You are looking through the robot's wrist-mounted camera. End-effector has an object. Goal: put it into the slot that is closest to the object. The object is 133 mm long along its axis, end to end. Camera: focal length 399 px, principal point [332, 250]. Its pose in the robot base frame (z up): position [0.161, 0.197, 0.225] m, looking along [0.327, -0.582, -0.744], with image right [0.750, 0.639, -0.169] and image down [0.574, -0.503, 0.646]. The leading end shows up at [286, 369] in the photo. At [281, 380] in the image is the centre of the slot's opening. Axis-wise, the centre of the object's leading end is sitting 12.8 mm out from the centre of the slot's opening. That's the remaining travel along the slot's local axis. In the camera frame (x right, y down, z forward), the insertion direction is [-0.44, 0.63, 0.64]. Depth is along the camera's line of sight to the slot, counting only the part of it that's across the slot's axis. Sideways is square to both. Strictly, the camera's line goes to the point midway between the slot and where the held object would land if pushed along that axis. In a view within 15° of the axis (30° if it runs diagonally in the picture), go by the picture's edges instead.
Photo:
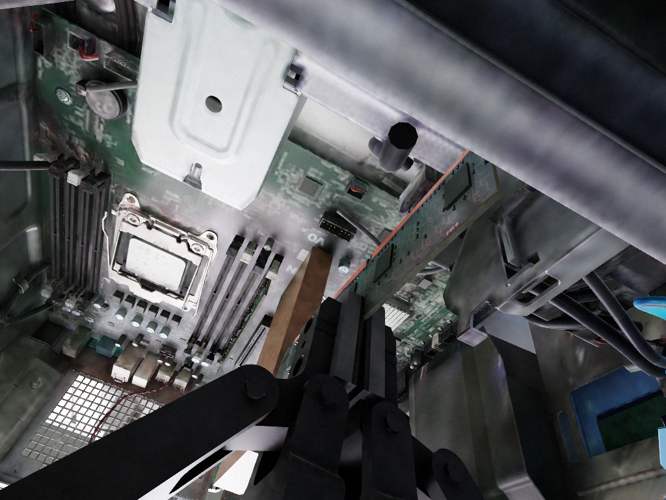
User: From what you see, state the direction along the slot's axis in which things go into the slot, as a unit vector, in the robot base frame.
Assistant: [0.24, -0.97, 0.00]
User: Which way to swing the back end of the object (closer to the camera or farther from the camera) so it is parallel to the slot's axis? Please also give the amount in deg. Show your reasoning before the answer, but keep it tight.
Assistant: Leading end at [286, 369]
50 mm back along its center line: [335, 318]
If it were straight, that would be at [332, 313]
The difference has a component of 1.9 px closer to the camera
At about 1.91 px/mm, that's 1.9 / 1.91 = 1.0 mm
Its back end leans asin(1.0 / 50) = 1° that way, so its leading end points farther from the camera
Answer: 1 degree farther
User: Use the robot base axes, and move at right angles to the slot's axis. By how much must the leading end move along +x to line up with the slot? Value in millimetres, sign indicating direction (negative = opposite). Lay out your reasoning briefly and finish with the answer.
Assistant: Move right ≈ 1.8 mm, along [0.90, 0.22, 0.37]
Move farther from the camera ≈ 1.9 mm, along [0.36, 0.09, -0.93]
x: 1.8 × 0.9 + 1.9 × 0.36 = 2.3 mm
Answer: 2.3
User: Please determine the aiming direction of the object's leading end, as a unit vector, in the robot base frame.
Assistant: [0.21, -0.98, -0.03]
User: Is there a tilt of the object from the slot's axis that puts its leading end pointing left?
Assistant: yes
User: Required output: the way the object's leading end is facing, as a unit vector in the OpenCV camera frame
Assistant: [-0.46, 0.59, 0.66]
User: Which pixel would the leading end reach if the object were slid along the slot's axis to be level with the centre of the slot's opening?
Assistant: [276, 380]
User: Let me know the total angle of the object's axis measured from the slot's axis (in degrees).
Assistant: 3
